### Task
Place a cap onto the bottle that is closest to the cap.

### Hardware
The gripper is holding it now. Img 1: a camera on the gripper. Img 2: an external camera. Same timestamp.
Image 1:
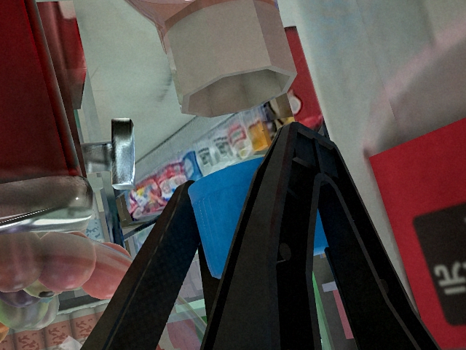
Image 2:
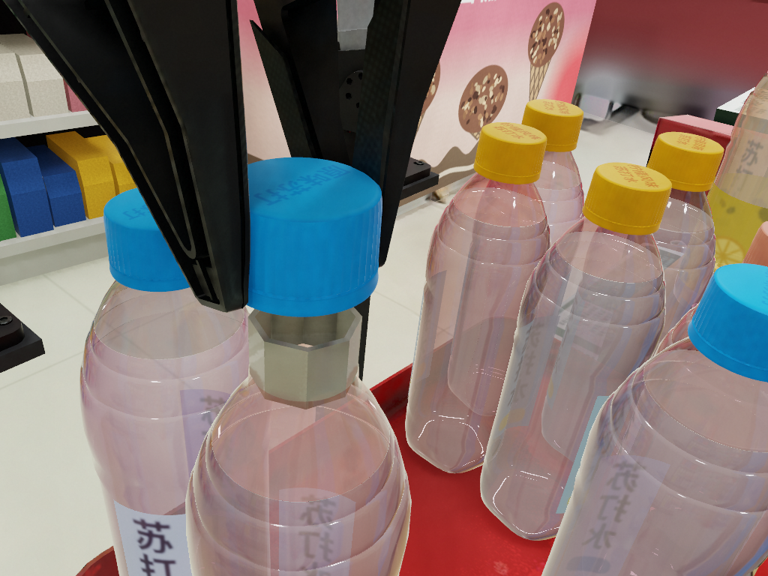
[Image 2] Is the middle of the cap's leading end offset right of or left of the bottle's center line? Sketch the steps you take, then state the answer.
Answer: Leading end at (301, 273), bottle at (305, 316)
Gap along the axis ≈ 16.0 mm
Pushed straight on, it lands at (299, 336)
Its miss has a component of 5.5 px left
Scale that way ≈ 4.54 px/mm
Offset = 5.5 / 4.54 = 1.2 mm
Final answer: Left
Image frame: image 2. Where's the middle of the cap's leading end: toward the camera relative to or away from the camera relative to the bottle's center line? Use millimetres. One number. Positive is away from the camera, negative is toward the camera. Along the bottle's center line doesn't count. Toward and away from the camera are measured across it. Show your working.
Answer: Image 2: leading end at (301, 273), bottle at (305, 316)
Image 1: leading end at (258, 174), bottle at (237, 94)
Let g be the gap along the axis, d the offset away from image 2's camera, and s the offset to the right in image 2
s ≈ -1.2 mm
In image 2 it looks 8.8 mm out along the axis: 0.82 g + 0.57 d = 8.8
In image 1 it looks 17.7 mm out along the axis: 0.94 g - 0.33 d - 0.04 s = 17.7
Solving: g = 16.1 mm, d = -7.7 mm
Final answer: -7.7
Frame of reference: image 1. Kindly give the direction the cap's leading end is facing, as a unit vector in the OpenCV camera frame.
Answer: [-0.24, -0.95, 0.20]
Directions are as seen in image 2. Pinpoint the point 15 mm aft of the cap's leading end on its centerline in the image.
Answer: (302, 205)
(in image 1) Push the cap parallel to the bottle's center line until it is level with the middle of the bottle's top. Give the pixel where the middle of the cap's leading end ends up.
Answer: (239, 105)
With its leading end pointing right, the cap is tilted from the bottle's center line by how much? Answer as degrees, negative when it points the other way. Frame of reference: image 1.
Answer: 0
